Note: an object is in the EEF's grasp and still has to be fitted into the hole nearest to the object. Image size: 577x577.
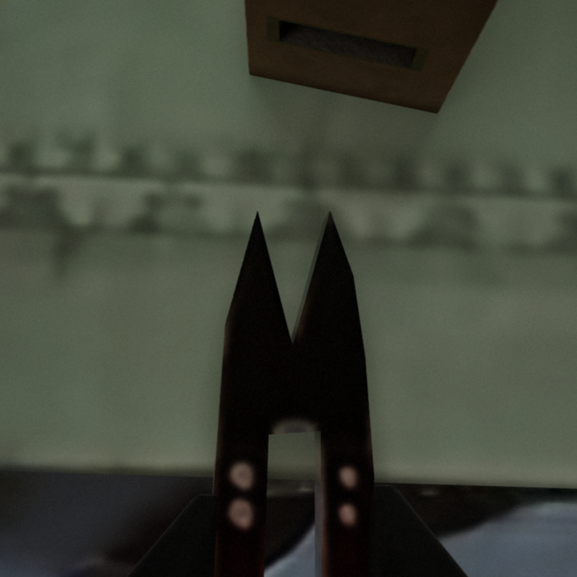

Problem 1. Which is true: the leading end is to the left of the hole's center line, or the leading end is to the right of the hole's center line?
left
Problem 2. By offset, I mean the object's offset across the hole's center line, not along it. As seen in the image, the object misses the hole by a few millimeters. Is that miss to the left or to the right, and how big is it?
To the left, 3 mm
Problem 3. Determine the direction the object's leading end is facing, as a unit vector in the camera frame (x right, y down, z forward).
[0.00, -0.98, 0.20]
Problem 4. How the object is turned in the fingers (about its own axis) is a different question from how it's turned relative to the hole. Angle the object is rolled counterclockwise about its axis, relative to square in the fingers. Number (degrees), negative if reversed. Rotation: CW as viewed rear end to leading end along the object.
-7.5
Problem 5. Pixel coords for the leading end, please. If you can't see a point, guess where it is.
(292, 213)
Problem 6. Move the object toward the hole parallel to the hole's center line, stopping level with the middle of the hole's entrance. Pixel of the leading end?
(329, 41)
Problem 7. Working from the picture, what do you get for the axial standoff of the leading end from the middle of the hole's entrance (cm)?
3.0 cm
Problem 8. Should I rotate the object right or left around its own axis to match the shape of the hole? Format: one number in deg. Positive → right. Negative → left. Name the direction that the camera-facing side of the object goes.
-6.0
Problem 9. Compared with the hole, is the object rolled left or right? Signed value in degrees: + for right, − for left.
6.0
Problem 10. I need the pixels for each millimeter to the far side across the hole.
3.0
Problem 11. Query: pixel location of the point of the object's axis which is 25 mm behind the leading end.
(291, 377)
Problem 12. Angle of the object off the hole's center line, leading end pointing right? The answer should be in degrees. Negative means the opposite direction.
-11.3
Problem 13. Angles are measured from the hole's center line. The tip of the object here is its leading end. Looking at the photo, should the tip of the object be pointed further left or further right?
It should be pointed further right.
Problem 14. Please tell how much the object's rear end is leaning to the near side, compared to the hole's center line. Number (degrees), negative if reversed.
-1.3
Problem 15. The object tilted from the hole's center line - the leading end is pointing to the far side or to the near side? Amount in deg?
near side, 1.3°
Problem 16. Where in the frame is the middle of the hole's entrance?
(346, 44)
